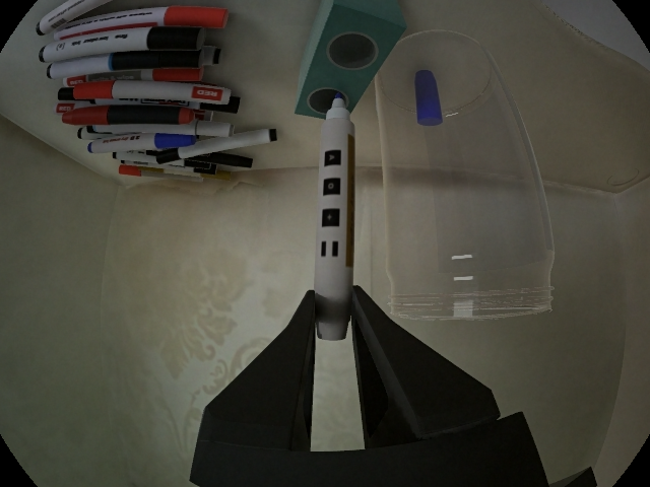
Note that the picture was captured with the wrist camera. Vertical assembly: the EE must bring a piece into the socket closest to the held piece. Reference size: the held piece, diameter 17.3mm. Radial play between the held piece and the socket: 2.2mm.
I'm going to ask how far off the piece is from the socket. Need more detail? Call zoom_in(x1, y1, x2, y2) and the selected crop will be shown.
zoom_in(240, 20, 400, 180)
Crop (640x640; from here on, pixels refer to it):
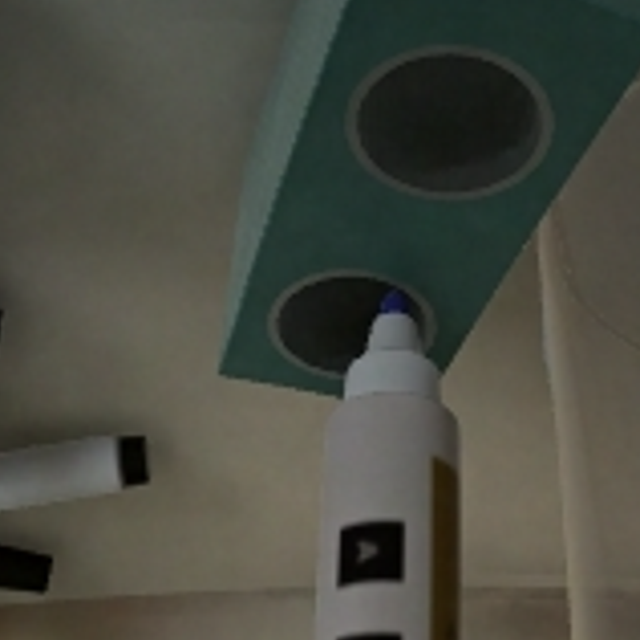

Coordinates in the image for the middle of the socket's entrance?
[351, 327]

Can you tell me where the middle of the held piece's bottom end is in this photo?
[395, 293]

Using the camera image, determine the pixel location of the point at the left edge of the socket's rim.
[276, 327]

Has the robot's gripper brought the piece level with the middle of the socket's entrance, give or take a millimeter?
yes

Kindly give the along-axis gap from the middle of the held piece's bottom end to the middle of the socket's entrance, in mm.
0.4

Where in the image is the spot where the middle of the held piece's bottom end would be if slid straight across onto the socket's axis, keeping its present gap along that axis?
[351, 329]

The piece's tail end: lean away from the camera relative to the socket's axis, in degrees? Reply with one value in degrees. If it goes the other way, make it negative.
4

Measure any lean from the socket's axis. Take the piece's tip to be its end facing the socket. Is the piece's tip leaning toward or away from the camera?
It's leaning toward the camera.

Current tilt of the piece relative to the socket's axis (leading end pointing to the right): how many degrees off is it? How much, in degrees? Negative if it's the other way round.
1

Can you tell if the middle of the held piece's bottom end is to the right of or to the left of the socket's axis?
right

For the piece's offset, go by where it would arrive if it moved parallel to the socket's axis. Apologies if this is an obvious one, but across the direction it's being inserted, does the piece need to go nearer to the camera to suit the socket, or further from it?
further
